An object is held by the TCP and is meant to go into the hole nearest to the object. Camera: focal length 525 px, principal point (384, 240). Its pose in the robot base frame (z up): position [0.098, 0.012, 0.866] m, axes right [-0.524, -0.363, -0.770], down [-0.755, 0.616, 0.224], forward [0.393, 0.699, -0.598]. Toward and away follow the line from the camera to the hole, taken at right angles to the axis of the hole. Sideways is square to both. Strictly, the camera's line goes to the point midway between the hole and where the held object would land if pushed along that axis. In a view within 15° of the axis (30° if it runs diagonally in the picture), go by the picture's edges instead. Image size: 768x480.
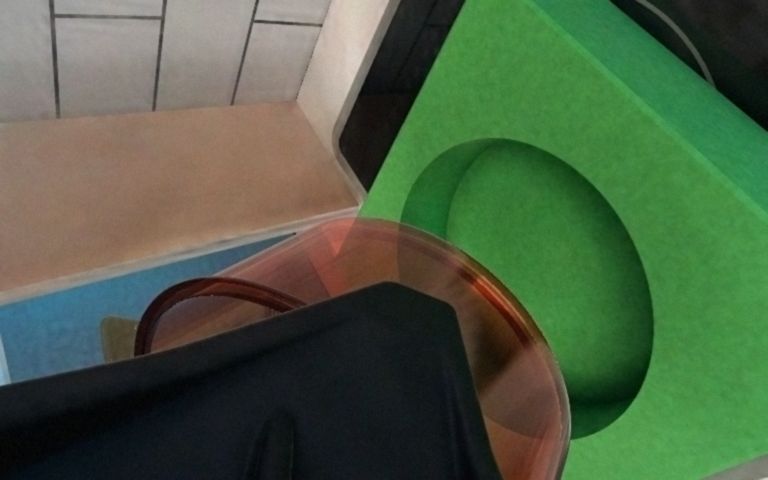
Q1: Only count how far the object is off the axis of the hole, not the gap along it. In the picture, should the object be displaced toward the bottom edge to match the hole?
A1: No
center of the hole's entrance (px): (497, 292)
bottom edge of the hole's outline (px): (572, 439)

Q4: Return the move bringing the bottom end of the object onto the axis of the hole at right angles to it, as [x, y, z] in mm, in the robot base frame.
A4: [5.9, -6.7, 0.0]
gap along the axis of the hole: 36.1 mm

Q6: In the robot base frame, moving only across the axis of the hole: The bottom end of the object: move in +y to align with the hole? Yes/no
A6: no

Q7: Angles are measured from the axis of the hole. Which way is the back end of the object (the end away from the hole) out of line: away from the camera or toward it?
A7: Toward it

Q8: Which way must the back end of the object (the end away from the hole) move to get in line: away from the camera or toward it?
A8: Away from the camera
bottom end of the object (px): (399, 371)
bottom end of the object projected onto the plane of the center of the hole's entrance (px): (497, 322)
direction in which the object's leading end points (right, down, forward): [0.53, -0.38, 0.76]

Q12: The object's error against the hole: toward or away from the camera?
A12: Away

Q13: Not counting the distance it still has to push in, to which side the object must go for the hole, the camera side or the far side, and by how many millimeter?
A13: To the camera side, 5.0 mm.

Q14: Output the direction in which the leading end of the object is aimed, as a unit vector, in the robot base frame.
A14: [0.31, 0.10, -0.94]

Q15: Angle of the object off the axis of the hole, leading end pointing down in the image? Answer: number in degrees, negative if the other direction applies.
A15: -16

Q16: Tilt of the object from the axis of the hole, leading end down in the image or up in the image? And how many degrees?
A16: up, 16°
